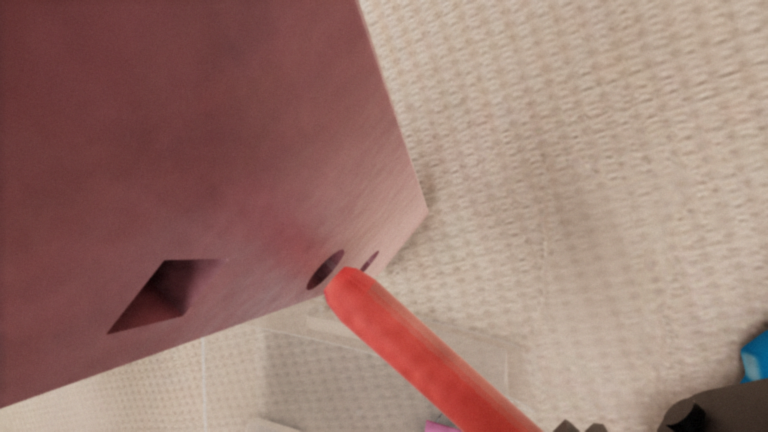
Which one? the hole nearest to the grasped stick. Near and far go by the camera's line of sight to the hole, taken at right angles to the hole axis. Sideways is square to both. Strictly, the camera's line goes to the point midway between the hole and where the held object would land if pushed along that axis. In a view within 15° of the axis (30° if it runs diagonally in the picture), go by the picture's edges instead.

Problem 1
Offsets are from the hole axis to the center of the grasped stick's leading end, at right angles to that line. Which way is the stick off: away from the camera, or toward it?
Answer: toward

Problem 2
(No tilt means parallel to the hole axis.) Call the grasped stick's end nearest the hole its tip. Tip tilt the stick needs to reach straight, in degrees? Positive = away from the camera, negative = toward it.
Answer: +7°

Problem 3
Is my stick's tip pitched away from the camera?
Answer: No.

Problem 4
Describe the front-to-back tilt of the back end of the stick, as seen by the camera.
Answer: Leaning away from the camera
